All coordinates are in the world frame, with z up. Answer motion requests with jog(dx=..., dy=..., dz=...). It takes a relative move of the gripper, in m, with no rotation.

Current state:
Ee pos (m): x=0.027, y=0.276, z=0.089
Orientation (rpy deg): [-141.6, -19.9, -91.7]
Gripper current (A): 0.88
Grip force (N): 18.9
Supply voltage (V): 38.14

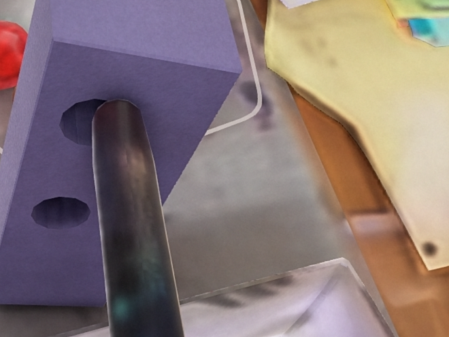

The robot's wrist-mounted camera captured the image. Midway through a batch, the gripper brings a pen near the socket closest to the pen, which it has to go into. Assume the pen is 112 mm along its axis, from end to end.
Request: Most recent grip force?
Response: 18.9 N
